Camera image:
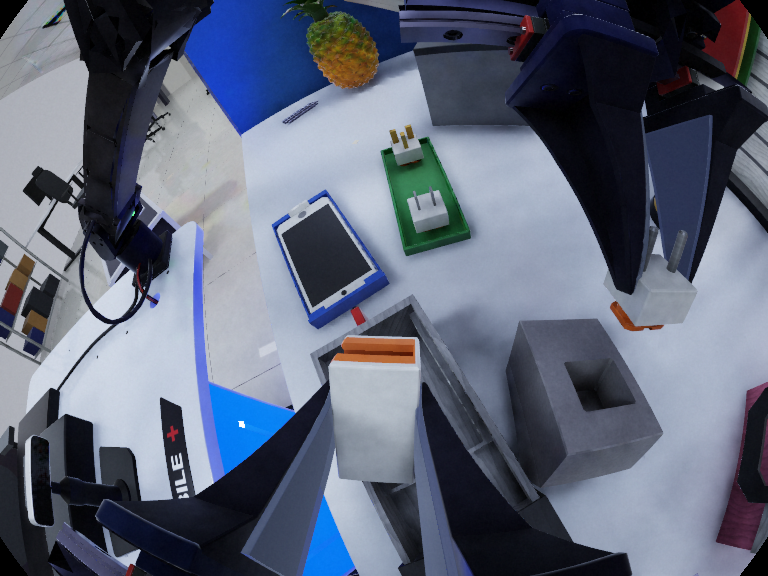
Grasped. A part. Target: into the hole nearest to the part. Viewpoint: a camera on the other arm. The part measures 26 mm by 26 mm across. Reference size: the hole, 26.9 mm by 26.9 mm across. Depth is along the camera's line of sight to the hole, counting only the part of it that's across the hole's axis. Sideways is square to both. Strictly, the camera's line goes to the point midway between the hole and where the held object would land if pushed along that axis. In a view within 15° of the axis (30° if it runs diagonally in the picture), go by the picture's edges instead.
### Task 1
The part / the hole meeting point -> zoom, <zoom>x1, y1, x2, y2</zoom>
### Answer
<zoom>460, 140, 760, 440</zoom>
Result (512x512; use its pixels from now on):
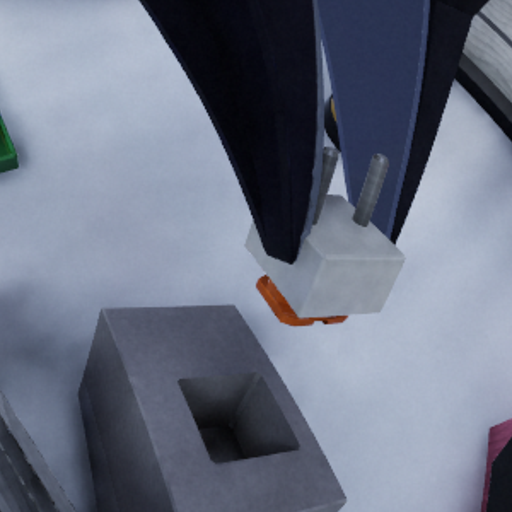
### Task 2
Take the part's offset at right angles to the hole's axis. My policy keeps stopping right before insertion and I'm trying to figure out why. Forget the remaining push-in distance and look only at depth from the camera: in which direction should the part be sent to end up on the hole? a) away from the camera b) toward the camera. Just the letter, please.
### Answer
b
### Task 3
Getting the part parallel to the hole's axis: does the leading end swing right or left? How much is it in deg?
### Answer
1° right
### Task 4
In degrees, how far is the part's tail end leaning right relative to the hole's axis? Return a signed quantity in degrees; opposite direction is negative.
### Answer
1
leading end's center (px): (301, 303)
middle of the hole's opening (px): (239, 413)
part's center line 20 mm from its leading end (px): (334, 224)
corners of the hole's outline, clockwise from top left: (176, 379), (259, 371), (302, 448), (212, 464)
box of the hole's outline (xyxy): [176, 371, 302, 464]
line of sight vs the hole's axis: 50°
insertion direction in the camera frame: [0.05, 0.85, 0.53]
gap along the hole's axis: 30 mm
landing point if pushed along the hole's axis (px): (254, 400)
